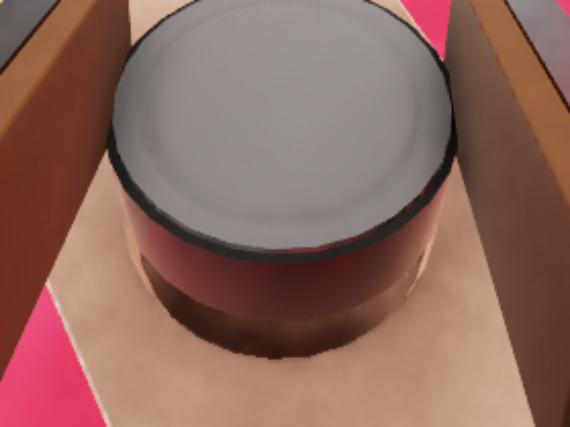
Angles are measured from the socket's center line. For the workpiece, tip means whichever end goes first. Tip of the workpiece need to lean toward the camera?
No
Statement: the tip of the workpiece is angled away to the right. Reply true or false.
false
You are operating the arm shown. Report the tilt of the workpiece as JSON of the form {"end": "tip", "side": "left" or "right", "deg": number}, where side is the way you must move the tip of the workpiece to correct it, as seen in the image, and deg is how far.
{"end": "tip", "side": "right", "deg": 2}
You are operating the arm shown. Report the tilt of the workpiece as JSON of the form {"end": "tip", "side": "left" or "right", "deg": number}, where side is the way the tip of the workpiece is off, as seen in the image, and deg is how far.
{"end": "tip", "side": "left", "deg": 2}
